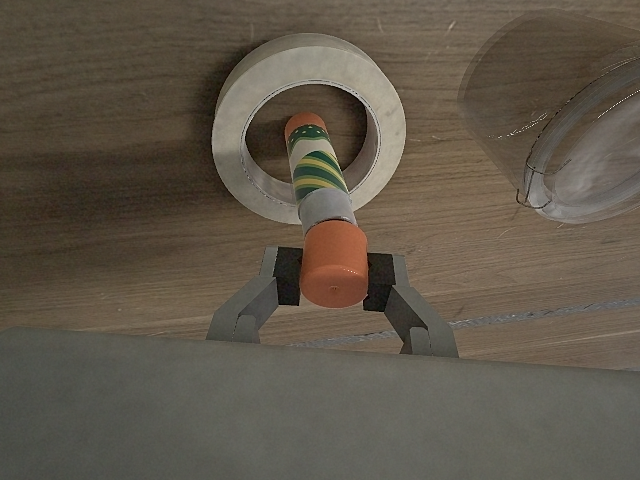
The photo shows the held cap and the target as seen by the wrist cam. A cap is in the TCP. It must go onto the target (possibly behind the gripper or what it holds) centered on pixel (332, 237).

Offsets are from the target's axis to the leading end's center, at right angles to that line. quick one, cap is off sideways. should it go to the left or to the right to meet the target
to the left

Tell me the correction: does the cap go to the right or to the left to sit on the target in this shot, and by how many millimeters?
To the left, 0.9 millimeters

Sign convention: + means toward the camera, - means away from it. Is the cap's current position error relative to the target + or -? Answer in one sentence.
The error is +.

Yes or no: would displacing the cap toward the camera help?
No

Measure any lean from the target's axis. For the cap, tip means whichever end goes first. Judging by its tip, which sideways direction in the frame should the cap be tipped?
Left
